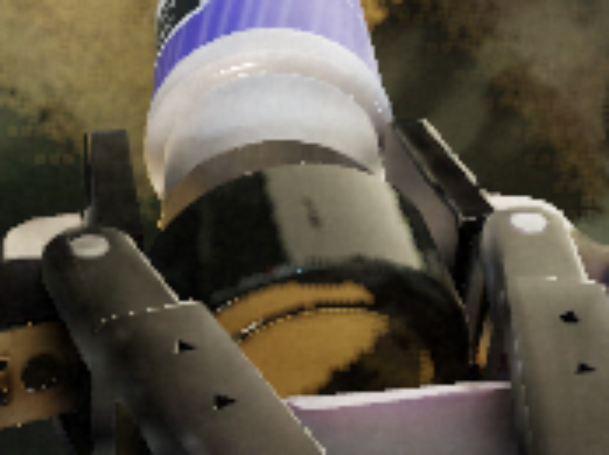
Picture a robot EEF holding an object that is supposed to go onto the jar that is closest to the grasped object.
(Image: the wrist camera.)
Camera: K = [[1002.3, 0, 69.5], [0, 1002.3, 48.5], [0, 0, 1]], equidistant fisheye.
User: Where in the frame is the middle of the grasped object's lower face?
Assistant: (288, 287)
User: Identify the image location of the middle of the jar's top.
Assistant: (276, 231)
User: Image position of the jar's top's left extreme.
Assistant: (159, 240)
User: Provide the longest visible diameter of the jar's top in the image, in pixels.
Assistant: 232
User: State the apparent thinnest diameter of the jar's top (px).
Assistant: 166
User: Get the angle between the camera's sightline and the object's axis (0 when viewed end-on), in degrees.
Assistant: 44
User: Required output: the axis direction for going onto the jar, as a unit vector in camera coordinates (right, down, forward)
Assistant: [0.11, -0.56, 0.82]
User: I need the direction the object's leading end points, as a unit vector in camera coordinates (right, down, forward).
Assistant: [0.00, -0.47, 0.88]
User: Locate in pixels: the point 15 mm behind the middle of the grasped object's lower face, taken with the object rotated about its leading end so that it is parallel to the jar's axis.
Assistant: (293, 368)
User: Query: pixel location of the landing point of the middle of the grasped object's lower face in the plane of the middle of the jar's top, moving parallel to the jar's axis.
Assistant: (281, 201)
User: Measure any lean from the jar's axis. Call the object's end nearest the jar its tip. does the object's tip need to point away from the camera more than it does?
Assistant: no
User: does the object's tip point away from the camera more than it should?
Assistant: yes
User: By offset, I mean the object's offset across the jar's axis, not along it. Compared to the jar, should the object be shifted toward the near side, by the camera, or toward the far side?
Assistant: Toward the far side, 6.7 mm.
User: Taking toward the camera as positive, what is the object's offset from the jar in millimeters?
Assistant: 6.7 mm
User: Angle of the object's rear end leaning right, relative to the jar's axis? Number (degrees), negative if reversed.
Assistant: +7
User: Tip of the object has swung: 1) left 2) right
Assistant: 1
